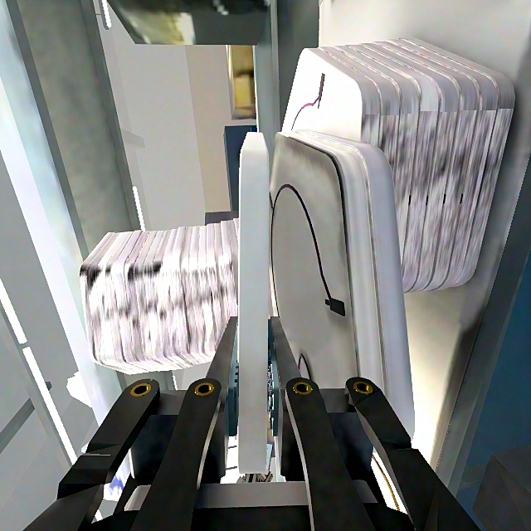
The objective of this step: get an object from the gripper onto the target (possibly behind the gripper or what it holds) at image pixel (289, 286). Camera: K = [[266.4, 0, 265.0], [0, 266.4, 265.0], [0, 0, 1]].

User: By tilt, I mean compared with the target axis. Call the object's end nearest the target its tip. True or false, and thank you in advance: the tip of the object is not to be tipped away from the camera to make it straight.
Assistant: False

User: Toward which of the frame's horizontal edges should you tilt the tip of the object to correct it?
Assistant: Toward the top edge

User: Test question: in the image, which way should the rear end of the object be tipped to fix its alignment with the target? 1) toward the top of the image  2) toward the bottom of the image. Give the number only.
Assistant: 2
